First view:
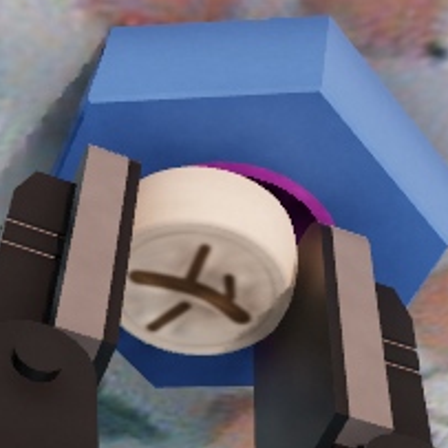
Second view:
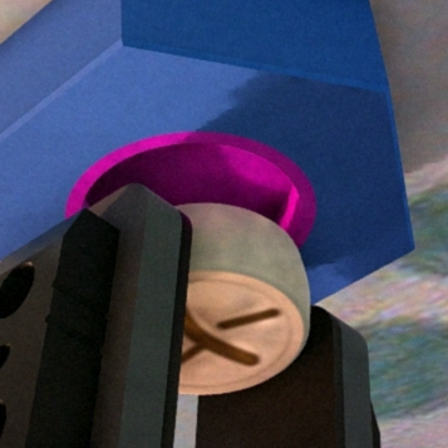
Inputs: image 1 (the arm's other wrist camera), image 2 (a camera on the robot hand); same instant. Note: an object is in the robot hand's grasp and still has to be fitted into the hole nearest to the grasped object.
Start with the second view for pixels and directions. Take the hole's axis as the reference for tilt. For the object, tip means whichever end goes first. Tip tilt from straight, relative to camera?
4° away from the camera.
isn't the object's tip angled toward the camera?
no
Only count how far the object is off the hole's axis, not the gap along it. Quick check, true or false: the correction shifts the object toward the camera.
True
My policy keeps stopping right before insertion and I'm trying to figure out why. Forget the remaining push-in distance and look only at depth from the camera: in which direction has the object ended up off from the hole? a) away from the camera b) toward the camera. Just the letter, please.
a
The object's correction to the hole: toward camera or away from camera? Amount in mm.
Toward camera, 6.2 mm.
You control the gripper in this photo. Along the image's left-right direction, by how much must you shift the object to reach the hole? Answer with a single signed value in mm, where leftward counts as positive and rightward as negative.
+0.8 mm
